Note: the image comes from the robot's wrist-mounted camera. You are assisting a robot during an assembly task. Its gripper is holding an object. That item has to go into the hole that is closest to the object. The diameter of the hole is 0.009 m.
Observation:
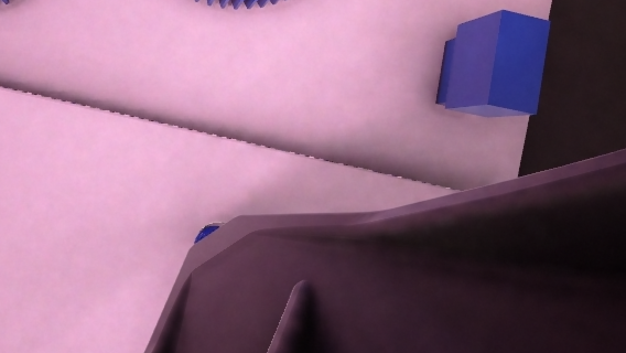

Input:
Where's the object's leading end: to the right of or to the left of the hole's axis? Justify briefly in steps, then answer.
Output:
Leading end at (213, 244), hole at (217, 243)
Gap along the axis ≈ 7.3 mm
Pushed straight in, it lands at (209, 238)
Its miss has a component of 8.0 px to the left
Scale that way ≈ 4.59 px/mm
Offset = 8.0 / 4.59 = 1.7 mm
So: Left
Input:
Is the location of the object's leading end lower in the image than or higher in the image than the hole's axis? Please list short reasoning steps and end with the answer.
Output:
Leading end at (213, 244), hole at (217, 243)
Gap along the axis ≈ 7.3 mm
Pushed straight in, it lands at (209, 238)
Its miss has a component of 5.7 px toward the top of the picture
Scale that way ≈ 4.62 px/mm
Offset = 5.7 / 4.62 = 1.2 mm
So: Higher
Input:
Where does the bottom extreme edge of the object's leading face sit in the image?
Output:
(212, 263)
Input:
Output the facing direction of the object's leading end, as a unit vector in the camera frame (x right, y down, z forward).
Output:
[-0.24, -0.14, 0.96]
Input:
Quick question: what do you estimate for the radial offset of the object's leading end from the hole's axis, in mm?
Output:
2.1
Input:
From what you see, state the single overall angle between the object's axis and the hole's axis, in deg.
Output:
9
